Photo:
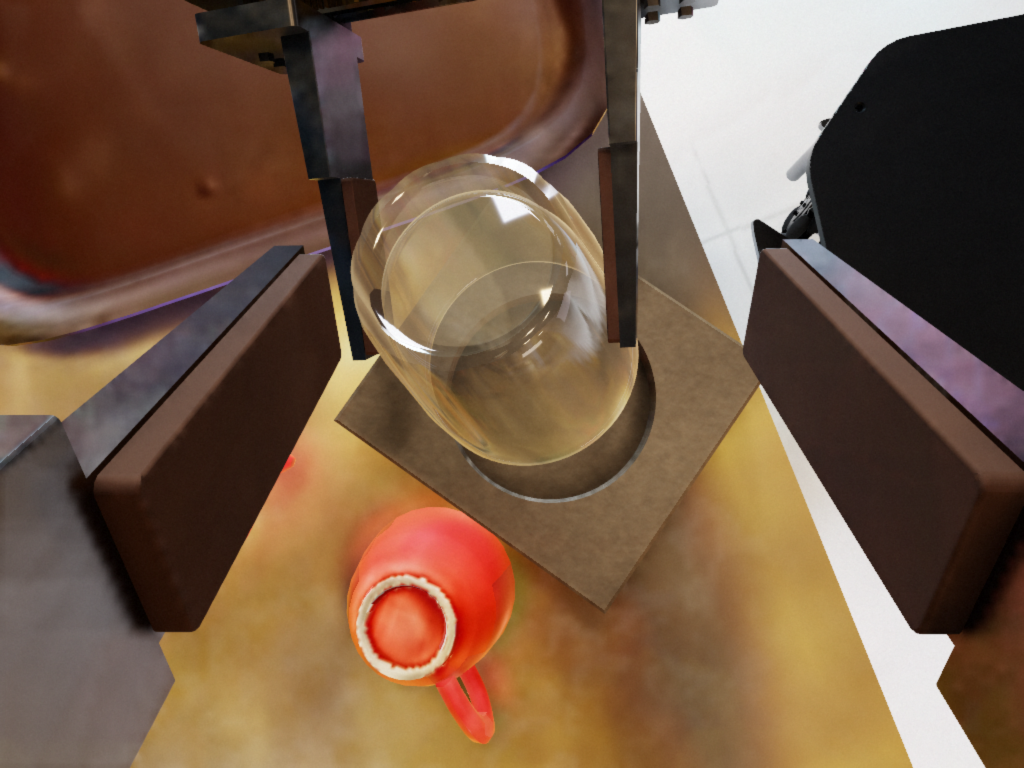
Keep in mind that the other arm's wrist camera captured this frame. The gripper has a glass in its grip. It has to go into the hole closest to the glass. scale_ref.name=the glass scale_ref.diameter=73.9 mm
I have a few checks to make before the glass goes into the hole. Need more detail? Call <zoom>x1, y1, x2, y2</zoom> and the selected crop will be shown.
<zoom>340, 110, 800, 570</zoom>
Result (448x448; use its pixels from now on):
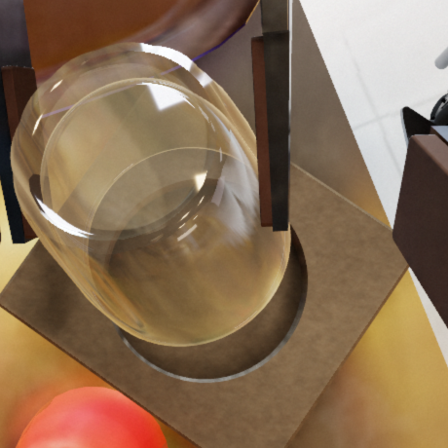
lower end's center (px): (183, 241)
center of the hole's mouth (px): (204, 279)
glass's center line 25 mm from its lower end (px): (167, 218)
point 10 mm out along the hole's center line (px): (205, 277)
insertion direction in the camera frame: [0.03, 0.08, 1.00]
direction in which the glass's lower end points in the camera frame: [0.22, 0.25, 0.94]
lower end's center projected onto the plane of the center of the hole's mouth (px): (183, 245)
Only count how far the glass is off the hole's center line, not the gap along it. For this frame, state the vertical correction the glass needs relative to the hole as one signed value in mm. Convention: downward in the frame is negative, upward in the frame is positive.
-12.5 mm
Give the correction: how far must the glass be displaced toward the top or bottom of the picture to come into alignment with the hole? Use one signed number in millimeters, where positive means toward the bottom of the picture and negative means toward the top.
+12.5 mm
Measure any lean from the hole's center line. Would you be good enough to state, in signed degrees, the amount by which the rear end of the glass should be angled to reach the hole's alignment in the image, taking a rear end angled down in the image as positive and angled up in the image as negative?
+10°
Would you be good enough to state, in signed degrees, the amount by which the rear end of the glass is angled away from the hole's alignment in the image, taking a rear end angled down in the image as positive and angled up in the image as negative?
-10°
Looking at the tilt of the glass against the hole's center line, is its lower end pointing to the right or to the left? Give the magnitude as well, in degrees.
right, 11 degrees
